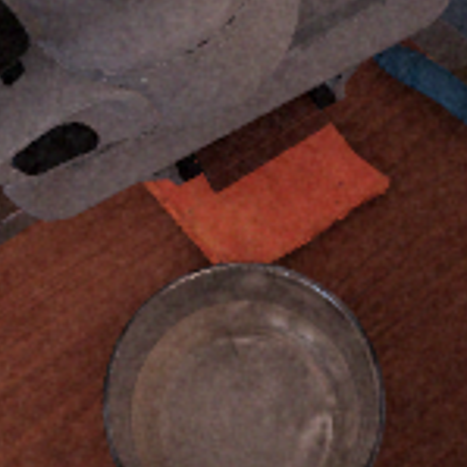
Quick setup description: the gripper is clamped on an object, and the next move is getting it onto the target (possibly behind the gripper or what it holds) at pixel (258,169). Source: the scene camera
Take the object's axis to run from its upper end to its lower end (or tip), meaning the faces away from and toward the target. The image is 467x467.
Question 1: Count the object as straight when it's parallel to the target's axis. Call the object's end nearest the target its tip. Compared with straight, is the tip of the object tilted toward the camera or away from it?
The tip is tilted 5° away from the camera.
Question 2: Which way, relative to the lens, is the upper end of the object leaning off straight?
Toward the lens
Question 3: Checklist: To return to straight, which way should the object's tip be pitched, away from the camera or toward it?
The tip should be pitched 5° toward the camera.
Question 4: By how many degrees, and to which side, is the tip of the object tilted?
15° to the right
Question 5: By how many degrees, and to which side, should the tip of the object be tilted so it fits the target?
15° to the left
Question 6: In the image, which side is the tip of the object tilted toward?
Right
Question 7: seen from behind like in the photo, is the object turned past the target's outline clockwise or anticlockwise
clockwise
